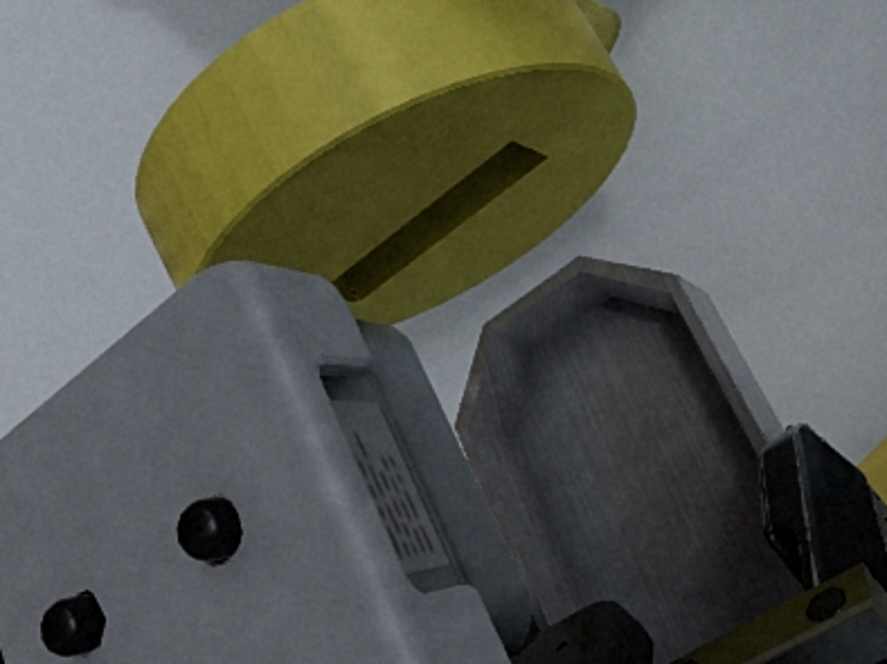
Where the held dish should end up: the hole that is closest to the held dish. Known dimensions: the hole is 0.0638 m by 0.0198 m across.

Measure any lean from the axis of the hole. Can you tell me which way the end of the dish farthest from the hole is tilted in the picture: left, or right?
Left
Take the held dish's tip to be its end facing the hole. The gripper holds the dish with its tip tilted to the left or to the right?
The tip is tilted to the right.
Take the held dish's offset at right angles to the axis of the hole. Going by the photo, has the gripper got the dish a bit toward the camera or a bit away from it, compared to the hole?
A bit toward the camera, 4 mm.
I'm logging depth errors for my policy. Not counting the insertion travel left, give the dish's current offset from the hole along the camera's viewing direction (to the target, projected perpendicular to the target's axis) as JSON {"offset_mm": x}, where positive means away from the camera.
{"offset_mm": -4}
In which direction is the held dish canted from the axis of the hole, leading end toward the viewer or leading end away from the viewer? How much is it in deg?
11.0° away
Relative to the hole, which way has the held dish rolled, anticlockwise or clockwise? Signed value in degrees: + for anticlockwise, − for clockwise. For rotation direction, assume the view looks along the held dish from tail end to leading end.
0.0
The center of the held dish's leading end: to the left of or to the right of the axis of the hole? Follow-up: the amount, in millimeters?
16 mm right
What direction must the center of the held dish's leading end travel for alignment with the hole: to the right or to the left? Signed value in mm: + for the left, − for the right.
16
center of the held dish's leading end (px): (550, 299)
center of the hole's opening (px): (429, 228)
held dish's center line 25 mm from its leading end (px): (594, 390)
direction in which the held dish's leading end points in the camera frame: [-0.40, -0.83, 0.38]
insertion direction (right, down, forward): [-0.49, -0.85, 0.20]
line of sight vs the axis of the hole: 67.8°
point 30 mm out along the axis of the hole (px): (487, 333)
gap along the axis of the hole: 31 mm
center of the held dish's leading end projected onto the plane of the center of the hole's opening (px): (486, 188)
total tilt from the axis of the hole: 11.8°
